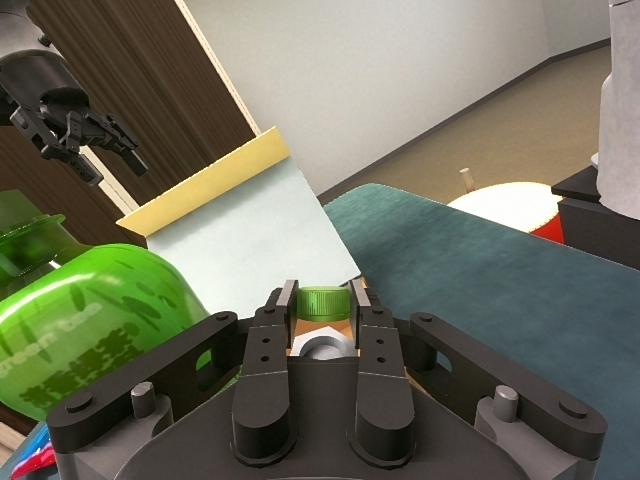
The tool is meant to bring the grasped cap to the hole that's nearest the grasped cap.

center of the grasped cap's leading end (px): (323, 316)
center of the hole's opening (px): (323, 355)
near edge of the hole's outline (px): (324, 379)
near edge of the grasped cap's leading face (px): (323, 322)
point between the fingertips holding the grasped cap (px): (323, 299)
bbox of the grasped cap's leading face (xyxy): [296, 311, 350, 322]
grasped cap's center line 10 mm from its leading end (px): (323, 298)
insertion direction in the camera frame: [0.02, 0.87, 0.50]
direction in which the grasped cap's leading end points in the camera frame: [0.00, 1.00, -0.09]
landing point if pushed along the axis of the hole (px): (324, 353)

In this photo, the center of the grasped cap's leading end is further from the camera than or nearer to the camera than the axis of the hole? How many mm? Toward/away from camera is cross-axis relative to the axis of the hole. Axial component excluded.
further, 1.9 mm

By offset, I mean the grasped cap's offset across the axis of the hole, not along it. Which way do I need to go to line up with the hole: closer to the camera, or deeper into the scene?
Closer to the camera.

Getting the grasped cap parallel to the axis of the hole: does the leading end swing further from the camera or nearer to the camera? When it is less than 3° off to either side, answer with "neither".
further

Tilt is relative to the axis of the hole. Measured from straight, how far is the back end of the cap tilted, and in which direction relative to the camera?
35°, away from the camera

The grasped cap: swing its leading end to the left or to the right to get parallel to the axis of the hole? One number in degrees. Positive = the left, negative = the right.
-1
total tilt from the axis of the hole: 35°
